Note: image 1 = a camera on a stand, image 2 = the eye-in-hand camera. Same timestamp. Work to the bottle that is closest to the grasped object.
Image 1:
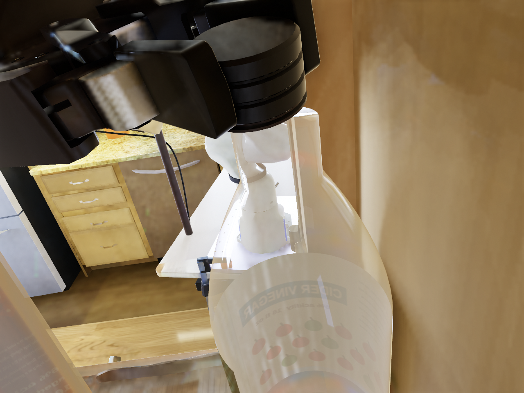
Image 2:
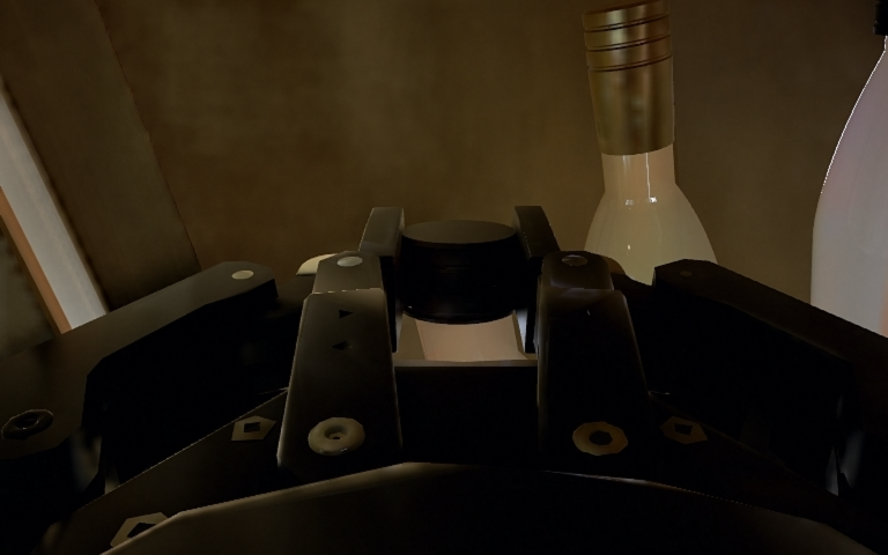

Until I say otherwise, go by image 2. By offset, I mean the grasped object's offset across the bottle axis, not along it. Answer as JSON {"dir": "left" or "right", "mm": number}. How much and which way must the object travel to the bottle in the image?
{"dir": "right", "mm": 1}
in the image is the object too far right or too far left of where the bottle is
too far left
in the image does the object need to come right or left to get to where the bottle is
right
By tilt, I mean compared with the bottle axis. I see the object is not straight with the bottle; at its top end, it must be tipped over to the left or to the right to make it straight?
It must be tipped to the left.
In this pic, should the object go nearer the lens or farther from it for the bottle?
Farther
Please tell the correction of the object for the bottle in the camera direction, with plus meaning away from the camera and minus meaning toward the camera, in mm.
+7 mm
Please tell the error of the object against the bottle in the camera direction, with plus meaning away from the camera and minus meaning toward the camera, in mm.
-7 mm
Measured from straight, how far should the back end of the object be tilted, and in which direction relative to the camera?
7°, toward the camera
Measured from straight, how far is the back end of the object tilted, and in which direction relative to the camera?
7°, away from the camera
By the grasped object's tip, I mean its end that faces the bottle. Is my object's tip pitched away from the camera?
No.
